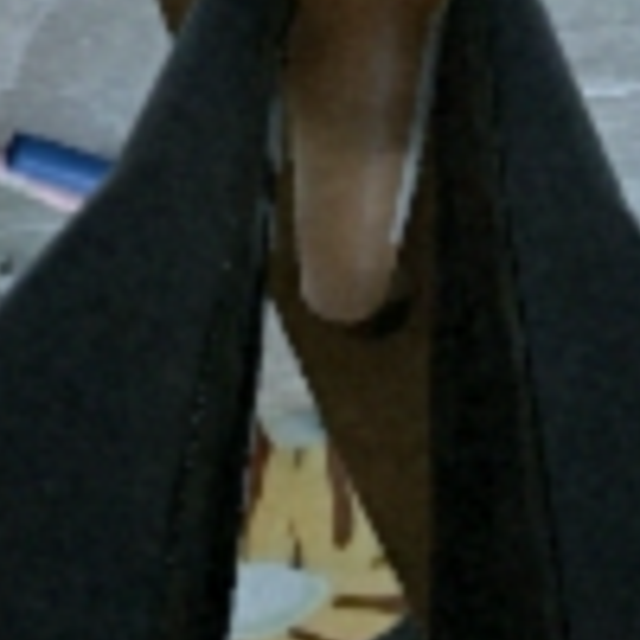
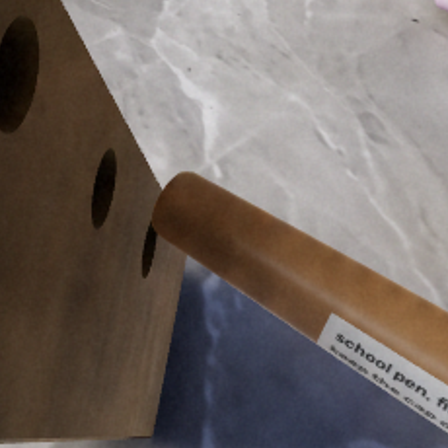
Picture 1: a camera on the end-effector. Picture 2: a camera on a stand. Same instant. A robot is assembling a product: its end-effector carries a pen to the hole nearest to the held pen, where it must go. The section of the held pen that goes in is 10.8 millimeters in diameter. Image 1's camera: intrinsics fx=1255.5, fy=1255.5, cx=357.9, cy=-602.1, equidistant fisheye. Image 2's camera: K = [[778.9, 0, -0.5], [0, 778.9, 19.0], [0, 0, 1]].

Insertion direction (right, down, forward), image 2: [-0.91, -0.12, 0.40]
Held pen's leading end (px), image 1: (343, 290)
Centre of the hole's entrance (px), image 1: (367, 299)
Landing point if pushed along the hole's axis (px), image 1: (366, 306)
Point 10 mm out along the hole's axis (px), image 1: (341, 281)
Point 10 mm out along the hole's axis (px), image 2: (175, 203)

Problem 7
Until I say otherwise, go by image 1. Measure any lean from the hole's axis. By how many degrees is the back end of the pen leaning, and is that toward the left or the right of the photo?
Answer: 20°, toward the right.
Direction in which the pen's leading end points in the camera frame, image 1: [-0.04, 0.87, 0.48]
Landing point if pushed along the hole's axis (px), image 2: (104, 183)
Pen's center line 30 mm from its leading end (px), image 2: (387, 333)
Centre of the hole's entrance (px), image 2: (104, 188)

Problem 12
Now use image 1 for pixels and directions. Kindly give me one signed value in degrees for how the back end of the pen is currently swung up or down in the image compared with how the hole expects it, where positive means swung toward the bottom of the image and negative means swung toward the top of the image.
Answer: -6°

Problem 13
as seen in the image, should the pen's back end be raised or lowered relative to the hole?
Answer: it should be lowered.
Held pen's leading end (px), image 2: (165, 196)
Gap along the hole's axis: 9 mm

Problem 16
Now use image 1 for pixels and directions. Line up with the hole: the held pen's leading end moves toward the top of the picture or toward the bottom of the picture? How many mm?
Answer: Up, 1 mm

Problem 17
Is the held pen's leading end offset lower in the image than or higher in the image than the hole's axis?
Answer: Lower

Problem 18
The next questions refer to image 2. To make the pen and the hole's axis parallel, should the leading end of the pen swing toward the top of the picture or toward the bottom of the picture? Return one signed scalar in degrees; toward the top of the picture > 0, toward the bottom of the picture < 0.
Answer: -20

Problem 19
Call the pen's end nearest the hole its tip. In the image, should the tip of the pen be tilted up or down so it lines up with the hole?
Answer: down
